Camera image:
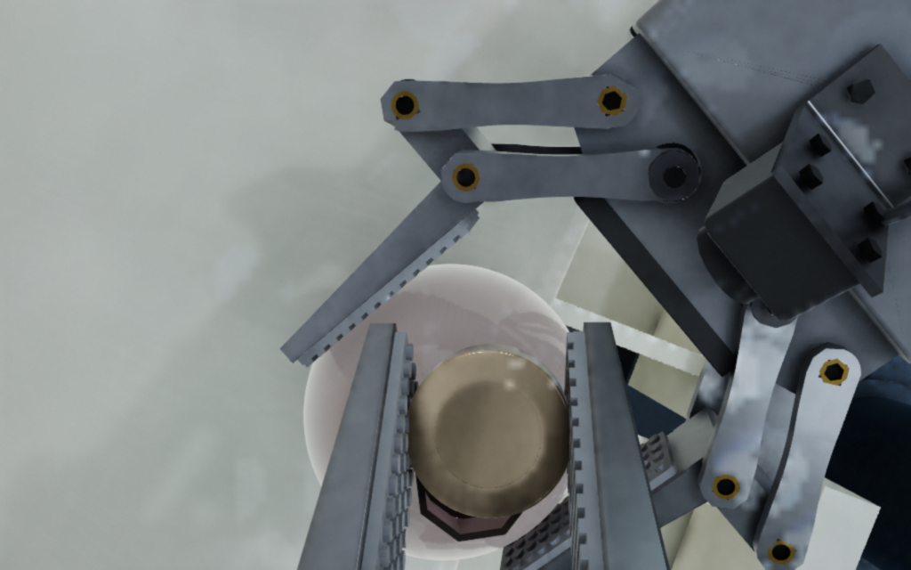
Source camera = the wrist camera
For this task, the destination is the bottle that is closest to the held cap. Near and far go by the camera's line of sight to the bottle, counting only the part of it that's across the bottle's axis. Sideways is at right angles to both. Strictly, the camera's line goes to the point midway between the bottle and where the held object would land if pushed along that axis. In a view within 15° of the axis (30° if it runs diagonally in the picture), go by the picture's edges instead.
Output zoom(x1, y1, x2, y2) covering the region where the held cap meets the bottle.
zoom(310, 210, 670, 570)
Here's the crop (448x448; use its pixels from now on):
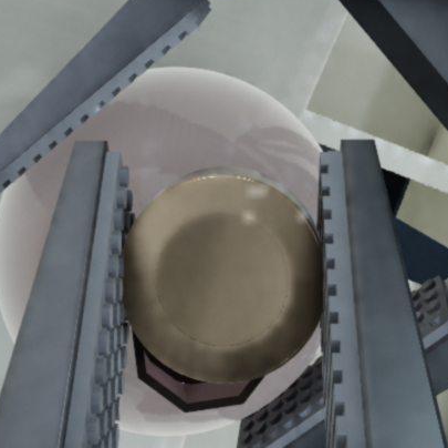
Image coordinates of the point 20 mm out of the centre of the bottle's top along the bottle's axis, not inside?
(221, 379)
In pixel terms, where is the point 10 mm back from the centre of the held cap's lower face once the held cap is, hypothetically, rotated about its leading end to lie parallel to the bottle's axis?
(235, 276)
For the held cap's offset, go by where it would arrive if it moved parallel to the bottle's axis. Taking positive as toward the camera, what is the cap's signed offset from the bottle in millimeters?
+9.9 mm
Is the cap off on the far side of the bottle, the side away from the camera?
No
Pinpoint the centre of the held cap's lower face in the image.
(226, 262)
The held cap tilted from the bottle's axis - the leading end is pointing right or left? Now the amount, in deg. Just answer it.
8 degrees right
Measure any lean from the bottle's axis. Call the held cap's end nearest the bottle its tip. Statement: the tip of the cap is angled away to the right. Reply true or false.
true
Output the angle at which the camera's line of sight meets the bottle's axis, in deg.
17
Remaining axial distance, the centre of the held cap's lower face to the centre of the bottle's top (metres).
0.0026 m
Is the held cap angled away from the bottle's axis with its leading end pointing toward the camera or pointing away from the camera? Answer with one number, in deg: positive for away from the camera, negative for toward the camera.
6
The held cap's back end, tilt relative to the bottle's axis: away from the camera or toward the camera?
toward
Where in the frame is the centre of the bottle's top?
(206, 337)
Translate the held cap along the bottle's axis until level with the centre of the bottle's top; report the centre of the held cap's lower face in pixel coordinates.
(224, 258)
